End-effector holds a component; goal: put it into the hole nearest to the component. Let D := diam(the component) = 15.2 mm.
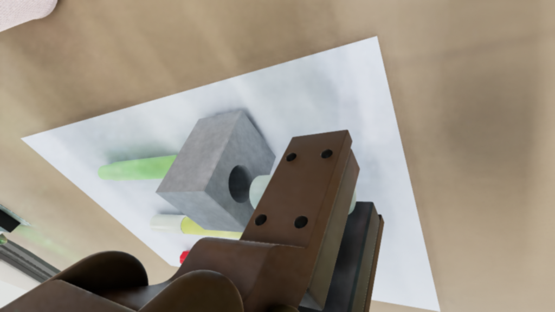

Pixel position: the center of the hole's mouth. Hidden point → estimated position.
(241, 183)
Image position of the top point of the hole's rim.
(240, 164)
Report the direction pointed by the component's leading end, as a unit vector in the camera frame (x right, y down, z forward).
[-0.82, 0.08, 0.57]
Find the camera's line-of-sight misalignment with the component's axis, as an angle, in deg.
52 deg
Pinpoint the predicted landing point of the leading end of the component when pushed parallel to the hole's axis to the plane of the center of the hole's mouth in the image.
(241, 194)
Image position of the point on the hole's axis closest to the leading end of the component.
(260, 183)
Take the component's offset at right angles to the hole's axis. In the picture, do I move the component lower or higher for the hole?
Move it higher in the picture.
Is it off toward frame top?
No
